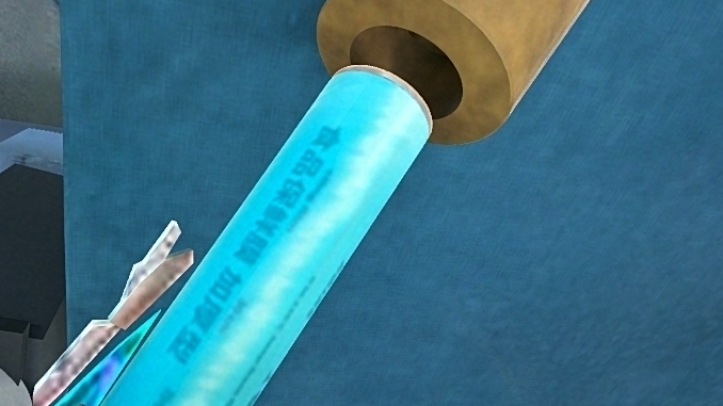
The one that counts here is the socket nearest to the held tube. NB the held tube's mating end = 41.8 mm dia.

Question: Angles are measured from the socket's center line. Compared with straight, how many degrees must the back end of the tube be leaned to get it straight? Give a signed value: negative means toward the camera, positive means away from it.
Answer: +4°

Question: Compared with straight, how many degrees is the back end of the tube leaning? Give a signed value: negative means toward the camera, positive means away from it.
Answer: -4°

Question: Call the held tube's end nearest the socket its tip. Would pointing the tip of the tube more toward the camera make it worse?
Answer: No

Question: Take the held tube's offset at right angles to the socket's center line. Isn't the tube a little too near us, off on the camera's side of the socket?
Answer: No

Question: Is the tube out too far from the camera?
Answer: Yes

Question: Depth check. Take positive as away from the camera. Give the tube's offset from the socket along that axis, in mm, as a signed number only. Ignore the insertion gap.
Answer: +3.0
